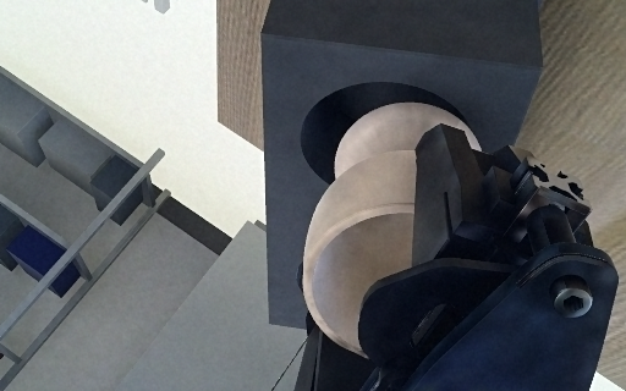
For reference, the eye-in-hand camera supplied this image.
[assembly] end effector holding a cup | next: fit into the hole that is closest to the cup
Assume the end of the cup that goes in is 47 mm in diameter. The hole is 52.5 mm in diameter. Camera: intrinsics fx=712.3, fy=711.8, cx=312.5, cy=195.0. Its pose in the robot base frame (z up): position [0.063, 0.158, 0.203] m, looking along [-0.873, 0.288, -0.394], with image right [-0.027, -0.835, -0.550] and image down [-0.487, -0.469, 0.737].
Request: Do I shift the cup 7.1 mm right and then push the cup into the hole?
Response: No. That move goes the wrong way. Swing the cup's back end 19 deg farther from the camera, pivoting on its leading end. Move the cup 7.1 mm left. Then guide it straight in.
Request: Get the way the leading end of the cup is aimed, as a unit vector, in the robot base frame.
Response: [-0.48, 0.39, -0.79]
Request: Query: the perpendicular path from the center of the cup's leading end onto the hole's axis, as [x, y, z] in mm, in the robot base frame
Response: [-1.0, 6.3, 3.2]
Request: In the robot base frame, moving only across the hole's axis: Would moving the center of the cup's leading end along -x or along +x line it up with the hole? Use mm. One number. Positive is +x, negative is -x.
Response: -1.0
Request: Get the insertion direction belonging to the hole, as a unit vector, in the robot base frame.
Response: [-0.18, 0.42, -0.89]
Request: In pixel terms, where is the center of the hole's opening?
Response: (386, 148)
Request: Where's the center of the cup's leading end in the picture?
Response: (408, 167)
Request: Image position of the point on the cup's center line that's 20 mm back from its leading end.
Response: (407, 204)
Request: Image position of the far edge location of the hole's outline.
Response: (381, 202)
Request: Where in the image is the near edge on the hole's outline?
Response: (391, 82)
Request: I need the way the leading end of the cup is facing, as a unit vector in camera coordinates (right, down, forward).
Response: [0.12, -0.52, 0.84]
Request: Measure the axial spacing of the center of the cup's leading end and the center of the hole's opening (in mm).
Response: 7.9
